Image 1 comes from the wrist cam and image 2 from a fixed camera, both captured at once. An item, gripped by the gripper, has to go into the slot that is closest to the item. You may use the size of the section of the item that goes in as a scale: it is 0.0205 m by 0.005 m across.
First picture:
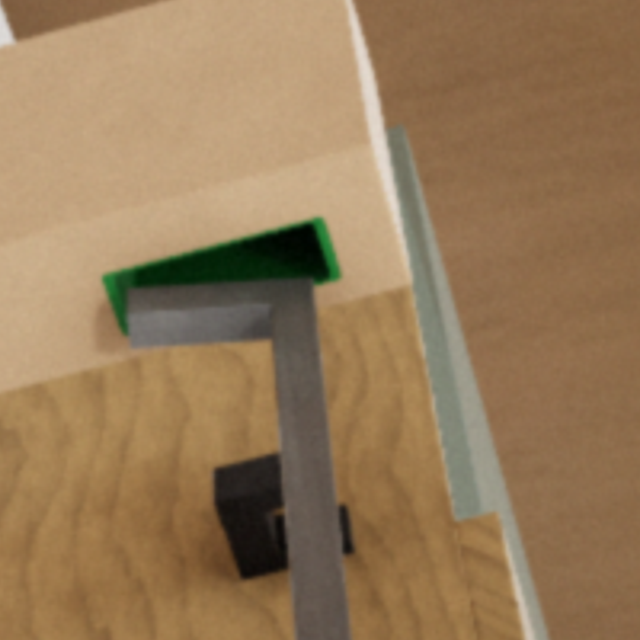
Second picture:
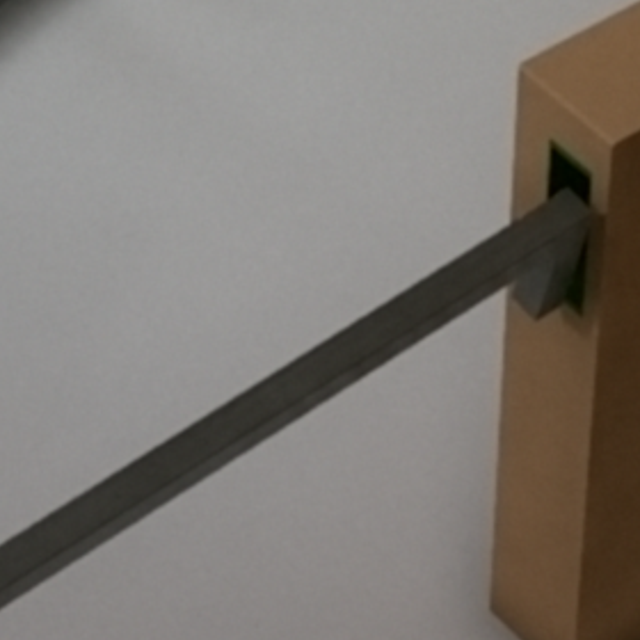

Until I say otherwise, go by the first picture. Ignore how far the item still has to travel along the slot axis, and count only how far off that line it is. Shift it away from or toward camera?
Toward
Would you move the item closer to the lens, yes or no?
Yes
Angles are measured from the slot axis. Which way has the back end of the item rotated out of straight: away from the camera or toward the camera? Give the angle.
Away from the camera, 3°
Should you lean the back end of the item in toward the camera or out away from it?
toward
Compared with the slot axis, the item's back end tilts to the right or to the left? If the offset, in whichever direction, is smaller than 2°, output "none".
none
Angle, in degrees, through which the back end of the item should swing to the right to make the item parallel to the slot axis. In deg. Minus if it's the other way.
0
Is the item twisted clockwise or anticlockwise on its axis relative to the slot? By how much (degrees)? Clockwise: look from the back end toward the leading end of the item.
13° clockwise
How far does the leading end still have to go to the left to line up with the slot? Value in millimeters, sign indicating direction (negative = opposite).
-0.2
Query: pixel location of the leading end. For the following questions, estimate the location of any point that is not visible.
[221, 299]
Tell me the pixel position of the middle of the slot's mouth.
[222, 277]
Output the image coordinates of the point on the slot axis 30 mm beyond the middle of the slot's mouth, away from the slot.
[230, 431]
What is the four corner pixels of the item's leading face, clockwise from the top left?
[126, 286], [313, 275], [314, 312], [130, 323]
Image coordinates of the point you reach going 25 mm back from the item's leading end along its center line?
[228, 440]
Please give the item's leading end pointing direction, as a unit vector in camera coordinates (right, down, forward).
[-0.04, -0.54, 0.84]
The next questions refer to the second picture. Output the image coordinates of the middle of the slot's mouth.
[566, 228]
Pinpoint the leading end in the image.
[566, 246]
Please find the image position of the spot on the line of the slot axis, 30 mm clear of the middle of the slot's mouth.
[379, 331]
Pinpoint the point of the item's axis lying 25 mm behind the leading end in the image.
[418, 340]
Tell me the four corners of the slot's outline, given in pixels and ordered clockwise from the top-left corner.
[551, 145], [590, 178], [581, 310], [543, 277]
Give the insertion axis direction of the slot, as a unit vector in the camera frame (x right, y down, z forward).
[0.79, -0.40, 0.46]
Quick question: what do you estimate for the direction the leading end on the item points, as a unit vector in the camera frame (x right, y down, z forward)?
[0.75, -0.45, 0.49]
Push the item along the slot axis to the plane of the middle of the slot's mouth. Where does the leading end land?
[575, 241]
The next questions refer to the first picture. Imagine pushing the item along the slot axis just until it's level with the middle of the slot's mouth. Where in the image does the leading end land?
[220, 292]
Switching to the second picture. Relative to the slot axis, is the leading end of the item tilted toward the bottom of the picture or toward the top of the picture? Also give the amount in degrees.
3° up
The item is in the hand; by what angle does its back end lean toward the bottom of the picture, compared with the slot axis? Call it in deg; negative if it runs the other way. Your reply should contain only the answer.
+3
